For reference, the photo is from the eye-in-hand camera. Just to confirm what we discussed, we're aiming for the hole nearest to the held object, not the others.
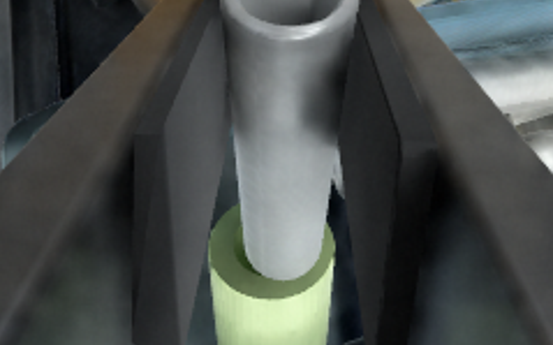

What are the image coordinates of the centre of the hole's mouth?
(271, 242)

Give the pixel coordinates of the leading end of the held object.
(282, 242)

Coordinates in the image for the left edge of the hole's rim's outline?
(232, 242)

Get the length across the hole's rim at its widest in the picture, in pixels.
77

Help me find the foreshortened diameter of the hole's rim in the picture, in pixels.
65

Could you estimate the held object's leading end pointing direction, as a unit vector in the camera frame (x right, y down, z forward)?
[-0.02, 0.69, 0.72]

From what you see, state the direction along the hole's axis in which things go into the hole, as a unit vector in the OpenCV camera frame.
[-0.01, 0.86, 0.52]

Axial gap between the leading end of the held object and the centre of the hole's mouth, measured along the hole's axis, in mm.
5 mm

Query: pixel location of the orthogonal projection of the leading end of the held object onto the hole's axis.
(271, 228)

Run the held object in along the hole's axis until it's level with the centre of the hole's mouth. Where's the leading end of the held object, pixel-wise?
(282, 255)

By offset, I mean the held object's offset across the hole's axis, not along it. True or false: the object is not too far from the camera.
True

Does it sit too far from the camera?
No.

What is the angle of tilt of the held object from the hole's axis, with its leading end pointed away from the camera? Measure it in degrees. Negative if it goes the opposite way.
15

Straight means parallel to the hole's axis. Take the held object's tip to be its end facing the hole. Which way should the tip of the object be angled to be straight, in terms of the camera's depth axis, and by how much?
Toward the camera, 15°

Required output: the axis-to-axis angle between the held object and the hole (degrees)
15
